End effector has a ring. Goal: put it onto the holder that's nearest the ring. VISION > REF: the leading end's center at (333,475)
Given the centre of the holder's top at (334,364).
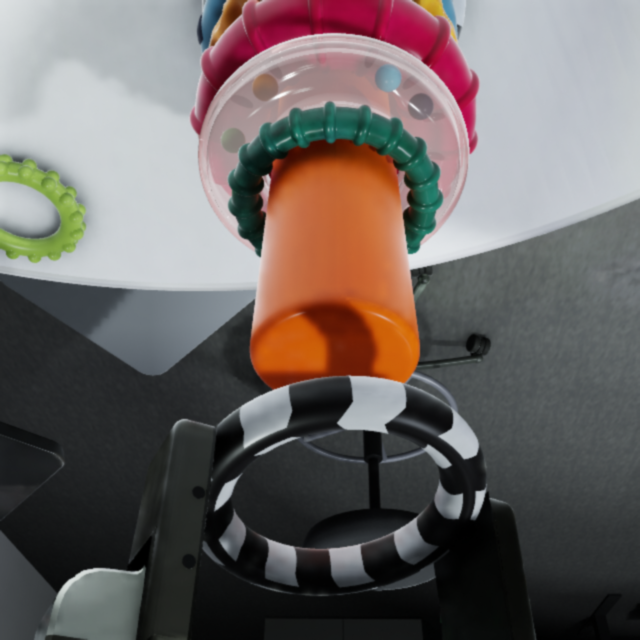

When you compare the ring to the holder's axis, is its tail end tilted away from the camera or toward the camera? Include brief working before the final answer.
If it were straight, the ring would be seen about 61° from end-on
It's seen about 50° from end-on
Its tail end leans 61 - 50 = 11° toward the camera, so its leading end points away from the camera
Final answer: Toward

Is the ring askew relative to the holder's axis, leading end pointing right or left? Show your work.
Leading end at (333,475)
10 mm back along its center line: (339,515)
If it were straight, that would be at (333,520)
The difference has a component of 5.6 px right
At about 5.09 px/mm, that's 5.6 / 5.09 = 1.1 mm
Its tail end leans asin(1.1 / 10) = 6° that way, so its leading end points left
Final answer: Left

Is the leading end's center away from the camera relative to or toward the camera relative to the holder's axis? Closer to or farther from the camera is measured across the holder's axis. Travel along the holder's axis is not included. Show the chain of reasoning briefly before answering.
Leading end at (333,475), holder at (334,364)
Gap along the axis ≈ 29.4 mm
Pushed straight on, it lands at (333,362)
Its miss has a component of 1.8 px toward the camera
Scale that way ≈ 2.6 px/mm
Offset = 1.8 / 2.6 = 0.7 mm
Final answer: Toward

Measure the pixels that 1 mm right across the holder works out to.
4.2

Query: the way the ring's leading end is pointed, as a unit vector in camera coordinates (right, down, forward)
[-0.09, -0.60, 0.80]

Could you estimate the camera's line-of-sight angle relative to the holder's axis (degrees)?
52°
